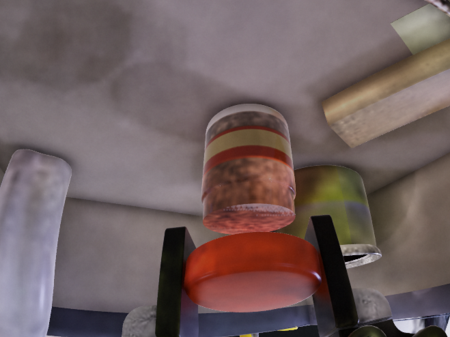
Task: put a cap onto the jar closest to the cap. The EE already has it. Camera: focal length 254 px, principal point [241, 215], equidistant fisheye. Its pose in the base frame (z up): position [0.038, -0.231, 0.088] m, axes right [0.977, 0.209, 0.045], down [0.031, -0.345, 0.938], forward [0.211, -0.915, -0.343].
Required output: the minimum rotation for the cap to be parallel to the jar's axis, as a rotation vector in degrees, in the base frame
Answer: [16, 3, 0]
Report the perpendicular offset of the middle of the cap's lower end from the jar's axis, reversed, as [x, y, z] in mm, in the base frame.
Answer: [4.9, -19.3, 0.0]
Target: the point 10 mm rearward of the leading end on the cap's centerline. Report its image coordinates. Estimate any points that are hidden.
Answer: [254, 295]
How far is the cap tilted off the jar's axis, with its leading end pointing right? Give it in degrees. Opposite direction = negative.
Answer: -1
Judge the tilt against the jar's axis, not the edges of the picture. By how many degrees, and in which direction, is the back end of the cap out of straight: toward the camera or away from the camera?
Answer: 16°, toward the camera
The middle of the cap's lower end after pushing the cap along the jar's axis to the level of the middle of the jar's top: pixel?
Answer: [248, 203]
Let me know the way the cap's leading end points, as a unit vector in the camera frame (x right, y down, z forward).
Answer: [-0.04, -0.81, 0.59]
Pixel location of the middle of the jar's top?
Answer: [248, 221]
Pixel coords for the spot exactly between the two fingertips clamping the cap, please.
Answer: [249, 232]
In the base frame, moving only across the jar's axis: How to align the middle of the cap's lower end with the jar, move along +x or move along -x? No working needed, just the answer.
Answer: +x
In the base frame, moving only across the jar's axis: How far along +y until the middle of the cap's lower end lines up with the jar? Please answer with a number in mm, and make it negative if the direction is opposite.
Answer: -19.3
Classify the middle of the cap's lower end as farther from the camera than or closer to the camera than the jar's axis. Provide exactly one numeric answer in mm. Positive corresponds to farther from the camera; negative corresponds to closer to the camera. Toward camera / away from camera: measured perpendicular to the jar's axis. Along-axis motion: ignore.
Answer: -19.9
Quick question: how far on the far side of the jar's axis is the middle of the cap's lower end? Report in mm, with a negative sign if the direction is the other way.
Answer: -19.9
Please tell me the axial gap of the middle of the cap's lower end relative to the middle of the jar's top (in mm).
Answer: 22.1 mm
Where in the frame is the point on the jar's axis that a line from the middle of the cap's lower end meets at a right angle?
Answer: [251, 273]
